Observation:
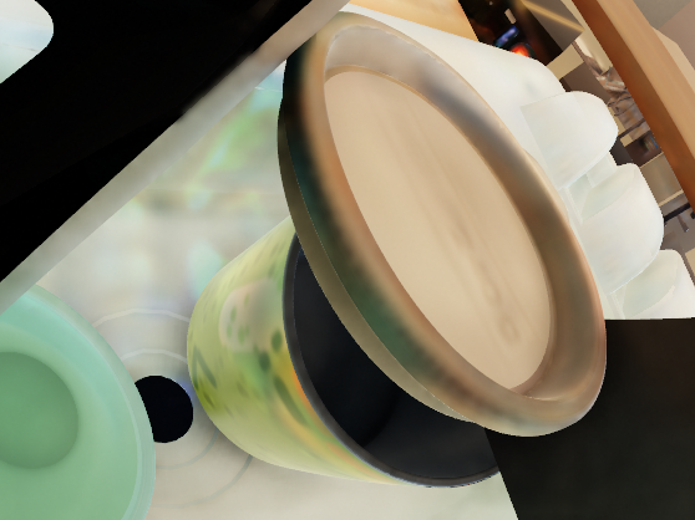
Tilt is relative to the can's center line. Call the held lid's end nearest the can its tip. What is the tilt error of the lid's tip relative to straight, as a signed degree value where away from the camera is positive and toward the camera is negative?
-14°

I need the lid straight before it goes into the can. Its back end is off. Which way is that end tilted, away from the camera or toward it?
Away from the camera.

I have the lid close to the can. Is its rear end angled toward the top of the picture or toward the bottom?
Top

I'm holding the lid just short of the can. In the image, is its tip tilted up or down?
Down

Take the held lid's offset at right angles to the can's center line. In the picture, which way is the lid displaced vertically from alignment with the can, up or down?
Up

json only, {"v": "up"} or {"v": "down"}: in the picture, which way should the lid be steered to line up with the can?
{"v": "down"}

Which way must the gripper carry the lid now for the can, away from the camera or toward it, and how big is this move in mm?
Away from the camera, 8.7 mm.

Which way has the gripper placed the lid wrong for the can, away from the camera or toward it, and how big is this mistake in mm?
Toward the camera, 8.7 mm.

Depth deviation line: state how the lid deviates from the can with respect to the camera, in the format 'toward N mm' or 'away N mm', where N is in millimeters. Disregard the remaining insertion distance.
toward 8.7 mm
